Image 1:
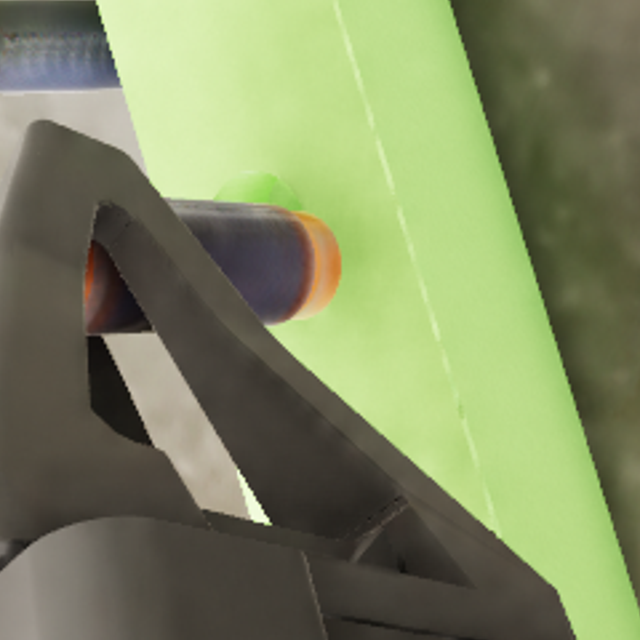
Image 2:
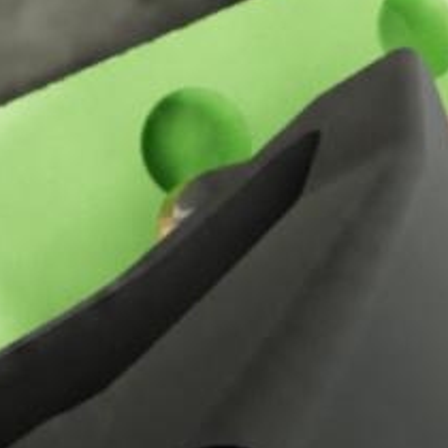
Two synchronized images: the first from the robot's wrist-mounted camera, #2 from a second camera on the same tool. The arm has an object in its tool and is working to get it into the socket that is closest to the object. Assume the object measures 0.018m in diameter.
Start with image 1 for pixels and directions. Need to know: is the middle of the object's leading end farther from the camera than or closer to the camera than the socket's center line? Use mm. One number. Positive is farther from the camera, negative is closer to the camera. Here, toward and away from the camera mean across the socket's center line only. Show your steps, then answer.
Image 1: leading end at (299, 265), socket at (256, 230)
Image 2: leading end at (203, 230), socket at (197, 144)
Let g be the gap along the axis, d the offset away from image 1's camera, and s the offset downward in image 1
s ≈ 6.8 mm
In image 1 it looks -5.2 mm out along the axis: 0.6 g + 0.8 d - 0.02 s = -5.2
In image 2 it looks 13.3 mm across the axis (down is positive): -0.99 d + 0.14 s = 13.3
Solving: g = 8.2 mm, d = -12.5 mm
Answer: -12.5

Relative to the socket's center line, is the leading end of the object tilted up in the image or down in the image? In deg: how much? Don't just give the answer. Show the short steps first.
Leading end at (299, 265)
30 mm back along its center line: (163, 264)
If it were straight, that would be at (172, 298)
The difference has a component of 35.2 px up in the image
At about 7.46 px/mm, that's 35.2 / 7.46 = 4.7 mm
Its rear end leans asin(4.7 / 30) = 9° that way, so its leading end points down in the image
Answer: 9 degrees down
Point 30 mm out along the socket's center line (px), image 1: (135, 257)
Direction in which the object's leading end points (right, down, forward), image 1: [0.66, 0.00, 0.75]
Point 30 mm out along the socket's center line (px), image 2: (266, 128)
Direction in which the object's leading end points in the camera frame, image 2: [-0.46, 0.25, 0.85]
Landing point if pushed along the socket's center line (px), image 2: (188, 228)
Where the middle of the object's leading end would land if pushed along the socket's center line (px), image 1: (328, 257)

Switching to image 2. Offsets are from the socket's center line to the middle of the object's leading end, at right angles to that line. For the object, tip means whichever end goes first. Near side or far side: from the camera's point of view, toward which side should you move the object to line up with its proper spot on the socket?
Far side

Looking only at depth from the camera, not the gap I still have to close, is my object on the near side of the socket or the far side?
It's on the near side.
